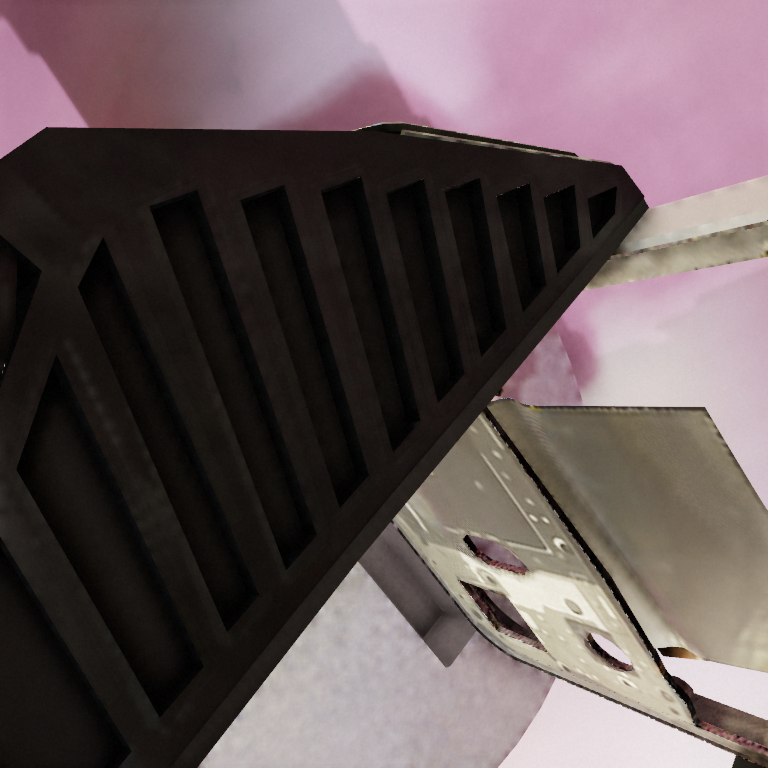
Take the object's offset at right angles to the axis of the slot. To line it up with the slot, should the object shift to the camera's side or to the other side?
the camera's side

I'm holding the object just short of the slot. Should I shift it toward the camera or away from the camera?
I should shift it toward the camera.

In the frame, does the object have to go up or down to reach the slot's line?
It has to go up in the frame.

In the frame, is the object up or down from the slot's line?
It's down from the line in the frame.

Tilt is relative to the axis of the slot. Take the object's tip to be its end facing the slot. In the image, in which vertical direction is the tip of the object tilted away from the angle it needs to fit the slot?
Up

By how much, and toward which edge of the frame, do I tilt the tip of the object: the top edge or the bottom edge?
6° toward the bottom edge

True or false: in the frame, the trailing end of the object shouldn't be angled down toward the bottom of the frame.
True
